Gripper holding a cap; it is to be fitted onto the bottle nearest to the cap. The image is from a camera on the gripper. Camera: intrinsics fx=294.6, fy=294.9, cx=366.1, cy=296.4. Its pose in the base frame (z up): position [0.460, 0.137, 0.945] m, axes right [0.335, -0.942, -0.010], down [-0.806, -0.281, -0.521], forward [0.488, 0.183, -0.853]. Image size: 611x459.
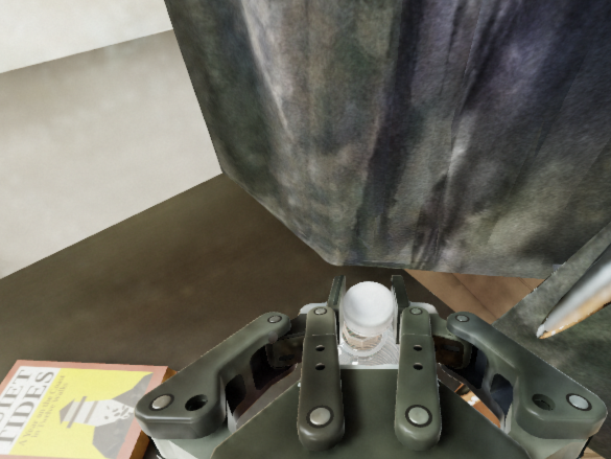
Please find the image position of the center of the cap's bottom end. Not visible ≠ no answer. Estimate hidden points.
[368, 313]
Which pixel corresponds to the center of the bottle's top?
[361, 323]
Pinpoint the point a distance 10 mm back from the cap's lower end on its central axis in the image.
[368, 304]
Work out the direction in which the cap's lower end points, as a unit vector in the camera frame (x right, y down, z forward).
[-0.01, 0.53, 0.85]
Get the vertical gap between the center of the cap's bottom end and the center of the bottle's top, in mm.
7.9
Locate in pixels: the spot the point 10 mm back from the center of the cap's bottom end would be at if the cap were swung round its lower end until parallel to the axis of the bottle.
[368, 304]
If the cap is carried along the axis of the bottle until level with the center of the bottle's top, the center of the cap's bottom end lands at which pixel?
[368, 320]
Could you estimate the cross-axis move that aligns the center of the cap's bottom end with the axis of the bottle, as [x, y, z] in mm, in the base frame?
[-3.4, 3.3, 0.0]
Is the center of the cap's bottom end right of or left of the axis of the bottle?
right
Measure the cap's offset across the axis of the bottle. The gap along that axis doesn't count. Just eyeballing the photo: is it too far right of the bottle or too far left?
It's too far right.
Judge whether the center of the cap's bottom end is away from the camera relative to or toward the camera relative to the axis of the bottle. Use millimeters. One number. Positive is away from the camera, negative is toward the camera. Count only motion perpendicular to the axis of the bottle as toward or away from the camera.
2.0
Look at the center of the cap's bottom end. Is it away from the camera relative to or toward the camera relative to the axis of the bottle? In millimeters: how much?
2.0 mm away
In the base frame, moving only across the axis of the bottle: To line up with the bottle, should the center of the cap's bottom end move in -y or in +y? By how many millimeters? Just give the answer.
3.3 mm +y
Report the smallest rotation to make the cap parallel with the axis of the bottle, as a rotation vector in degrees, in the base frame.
[-1, -1, 0]
